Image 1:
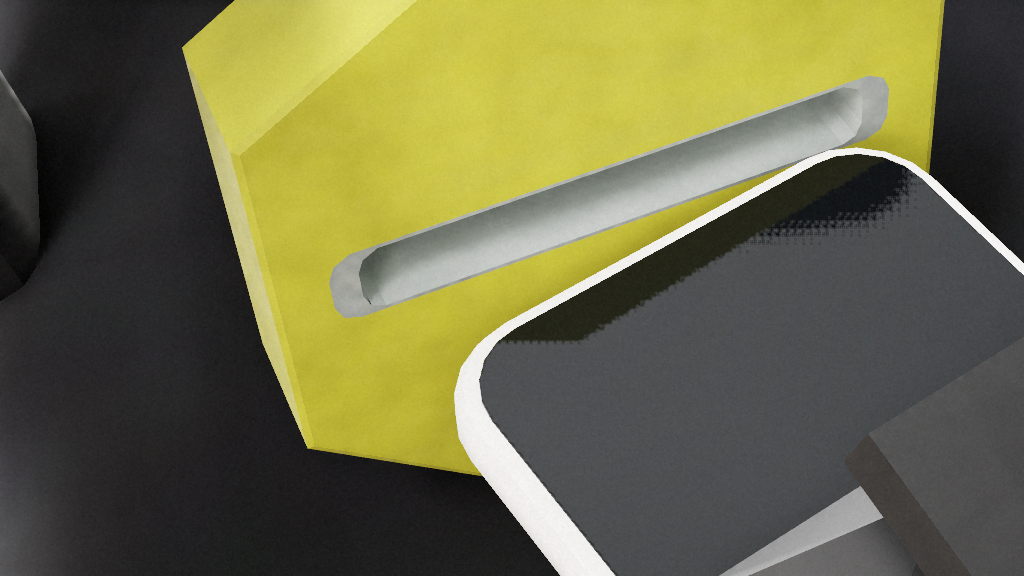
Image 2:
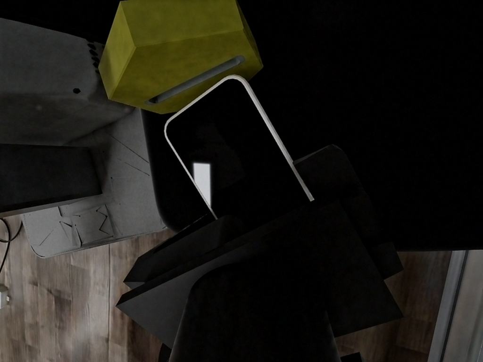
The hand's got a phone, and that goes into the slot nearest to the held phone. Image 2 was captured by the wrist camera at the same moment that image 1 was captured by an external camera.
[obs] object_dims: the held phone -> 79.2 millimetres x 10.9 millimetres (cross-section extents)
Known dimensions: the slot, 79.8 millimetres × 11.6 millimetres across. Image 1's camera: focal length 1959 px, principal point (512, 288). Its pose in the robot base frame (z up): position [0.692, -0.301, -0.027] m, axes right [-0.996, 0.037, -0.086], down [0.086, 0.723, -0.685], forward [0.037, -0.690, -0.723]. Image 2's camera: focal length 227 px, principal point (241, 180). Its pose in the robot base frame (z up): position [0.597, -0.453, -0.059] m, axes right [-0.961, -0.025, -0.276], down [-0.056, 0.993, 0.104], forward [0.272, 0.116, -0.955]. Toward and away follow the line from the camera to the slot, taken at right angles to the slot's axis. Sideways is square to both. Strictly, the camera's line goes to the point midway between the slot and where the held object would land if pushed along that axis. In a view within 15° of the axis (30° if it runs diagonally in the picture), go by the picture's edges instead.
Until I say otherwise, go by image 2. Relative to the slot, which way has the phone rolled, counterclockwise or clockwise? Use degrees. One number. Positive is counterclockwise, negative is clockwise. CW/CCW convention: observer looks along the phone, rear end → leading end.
-1.2

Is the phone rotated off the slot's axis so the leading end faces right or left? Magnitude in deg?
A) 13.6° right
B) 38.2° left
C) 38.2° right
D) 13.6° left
D

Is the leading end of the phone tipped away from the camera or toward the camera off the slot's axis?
toward

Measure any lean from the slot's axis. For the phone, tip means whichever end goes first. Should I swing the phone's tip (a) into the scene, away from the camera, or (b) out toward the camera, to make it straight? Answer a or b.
a
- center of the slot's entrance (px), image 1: (618, 194)
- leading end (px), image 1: (655, 253)
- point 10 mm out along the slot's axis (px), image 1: (647, 238)
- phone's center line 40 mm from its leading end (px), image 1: (836, 451)
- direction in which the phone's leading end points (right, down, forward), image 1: [-0.56, -0.66, 0.51]
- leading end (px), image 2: (197, 98)
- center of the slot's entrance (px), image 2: (192, 82)
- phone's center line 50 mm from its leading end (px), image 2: (230, 154)
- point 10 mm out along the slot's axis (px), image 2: (196, 94)
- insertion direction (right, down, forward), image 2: [-0.30, -0.95, -0.02]
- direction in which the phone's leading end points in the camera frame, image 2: [-0.51, -0.86, -0.08]
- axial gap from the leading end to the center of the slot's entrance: 13.0 mm
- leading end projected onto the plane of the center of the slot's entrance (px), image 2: (192, 82)
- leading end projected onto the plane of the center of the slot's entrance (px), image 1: (617, 196)

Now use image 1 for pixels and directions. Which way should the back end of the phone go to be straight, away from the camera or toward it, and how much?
Toward the camera, 11.3 degrees.

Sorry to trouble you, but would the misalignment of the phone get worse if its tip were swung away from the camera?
No
